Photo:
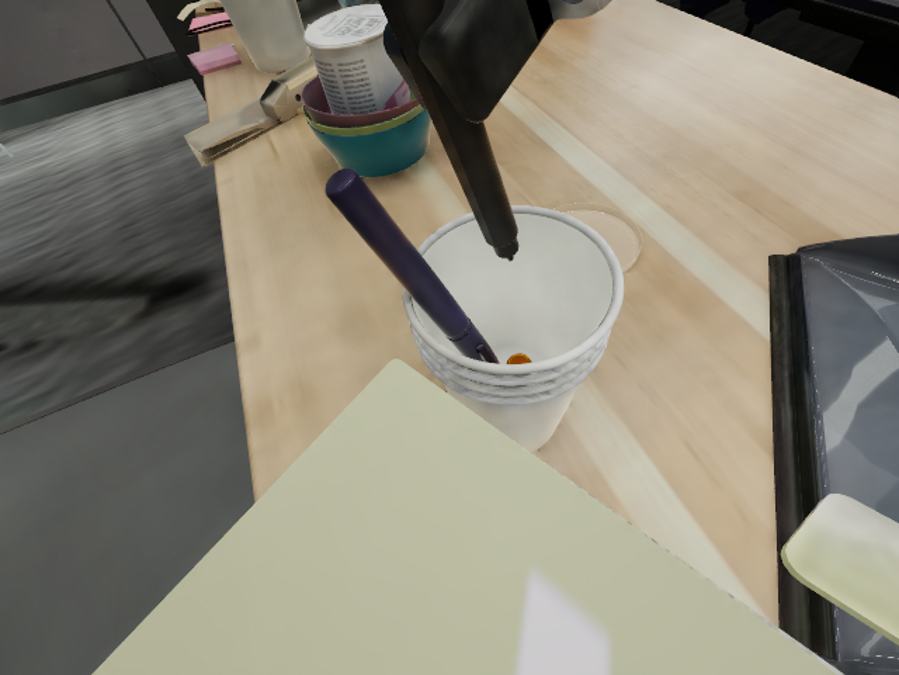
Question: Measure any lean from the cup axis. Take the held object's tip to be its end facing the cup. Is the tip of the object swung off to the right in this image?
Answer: Yes.
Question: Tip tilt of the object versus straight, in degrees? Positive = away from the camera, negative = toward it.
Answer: +10°
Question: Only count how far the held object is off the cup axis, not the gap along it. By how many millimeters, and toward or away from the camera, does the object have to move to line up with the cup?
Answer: 3.7 mm toward the camera.
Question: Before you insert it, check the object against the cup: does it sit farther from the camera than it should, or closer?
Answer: Farther
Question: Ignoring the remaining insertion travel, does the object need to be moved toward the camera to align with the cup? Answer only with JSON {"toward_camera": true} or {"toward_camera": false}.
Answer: {"toward_camera": true}
